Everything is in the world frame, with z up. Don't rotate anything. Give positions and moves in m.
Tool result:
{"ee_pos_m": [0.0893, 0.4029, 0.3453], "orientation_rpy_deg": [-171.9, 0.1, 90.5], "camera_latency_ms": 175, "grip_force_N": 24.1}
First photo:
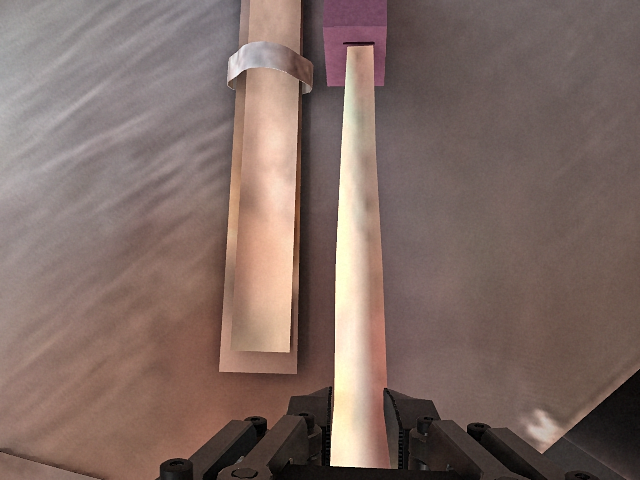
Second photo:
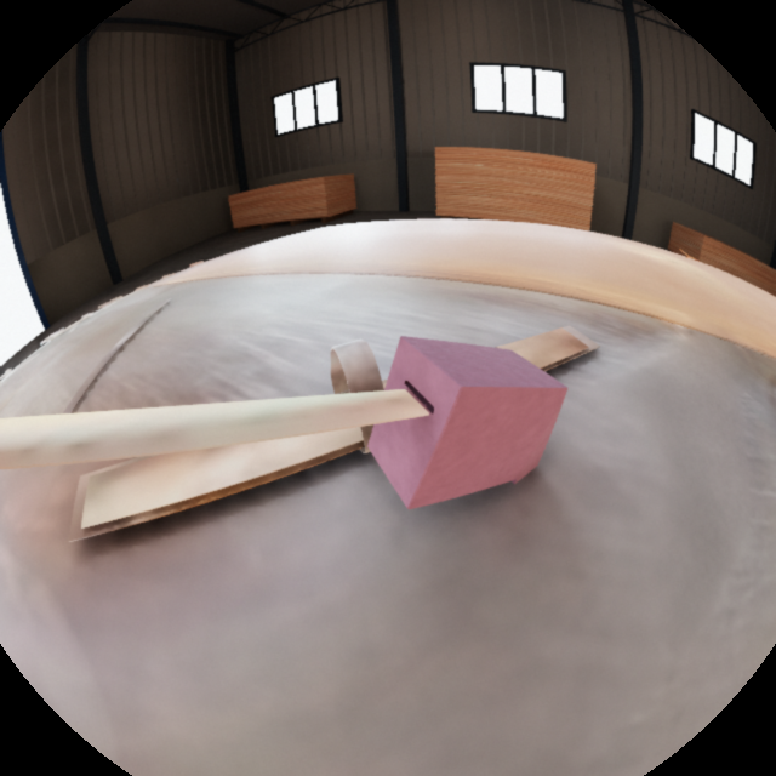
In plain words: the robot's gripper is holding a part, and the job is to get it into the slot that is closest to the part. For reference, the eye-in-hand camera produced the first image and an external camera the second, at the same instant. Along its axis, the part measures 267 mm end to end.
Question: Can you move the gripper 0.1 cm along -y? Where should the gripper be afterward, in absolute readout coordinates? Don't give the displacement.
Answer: [0.0893, 0.4019, 0.3453]
